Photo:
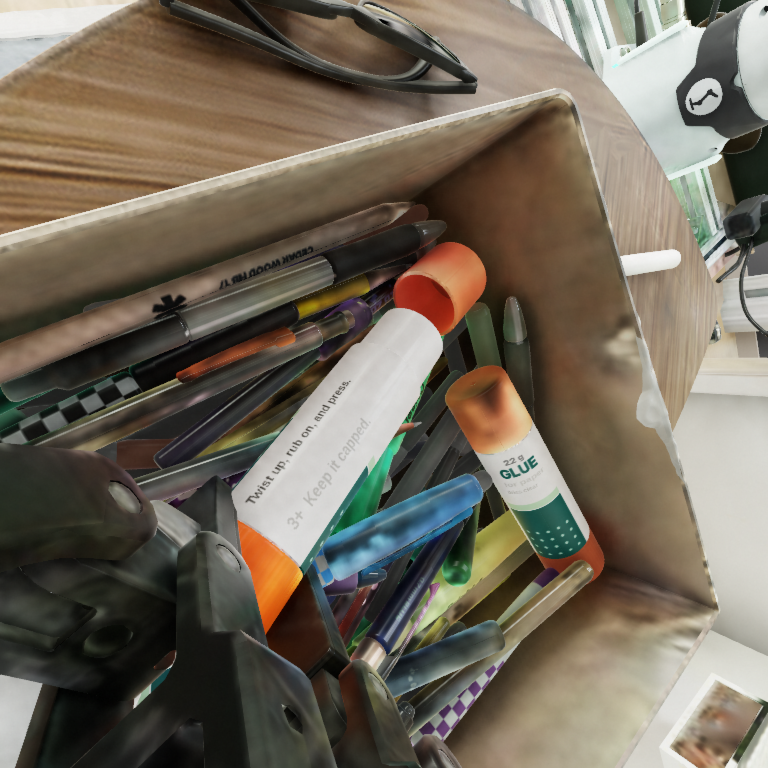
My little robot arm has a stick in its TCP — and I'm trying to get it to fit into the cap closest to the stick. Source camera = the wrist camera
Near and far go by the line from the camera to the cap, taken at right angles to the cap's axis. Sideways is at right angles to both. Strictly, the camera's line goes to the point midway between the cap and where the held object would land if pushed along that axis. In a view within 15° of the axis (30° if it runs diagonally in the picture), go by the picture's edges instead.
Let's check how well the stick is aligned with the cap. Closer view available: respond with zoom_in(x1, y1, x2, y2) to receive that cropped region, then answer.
zoom_in(200, 220, 610, 630)
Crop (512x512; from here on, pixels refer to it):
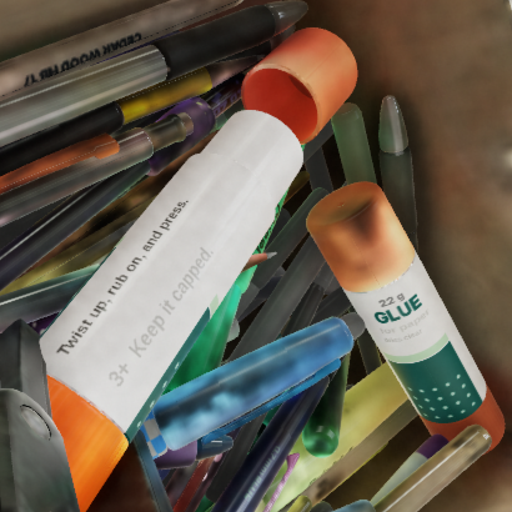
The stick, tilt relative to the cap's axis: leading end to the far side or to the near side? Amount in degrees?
2° to the near side
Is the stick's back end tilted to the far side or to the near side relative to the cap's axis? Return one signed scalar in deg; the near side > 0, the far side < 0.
-2
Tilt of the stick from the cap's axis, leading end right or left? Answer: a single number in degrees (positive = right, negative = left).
-5
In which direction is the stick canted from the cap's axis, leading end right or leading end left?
left
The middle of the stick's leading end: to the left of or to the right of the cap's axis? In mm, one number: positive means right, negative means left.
4.3
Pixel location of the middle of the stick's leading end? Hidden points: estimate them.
[263, 145]
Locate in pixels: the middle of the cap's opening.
[279, 106]
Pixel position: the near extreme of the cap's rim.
[302, 82]
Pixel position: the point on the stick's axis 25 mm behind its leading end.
[216, 209]
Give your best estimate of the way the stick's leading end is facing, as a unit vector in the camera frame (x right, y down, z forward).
[0.49, -0.68, 0.54]
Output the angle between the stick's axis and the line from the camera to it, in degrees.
50
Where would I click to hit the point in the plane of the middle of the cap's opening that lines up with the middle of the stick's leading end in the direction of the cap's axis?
[290, 117]
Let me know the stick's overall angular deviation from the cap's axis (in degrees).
6
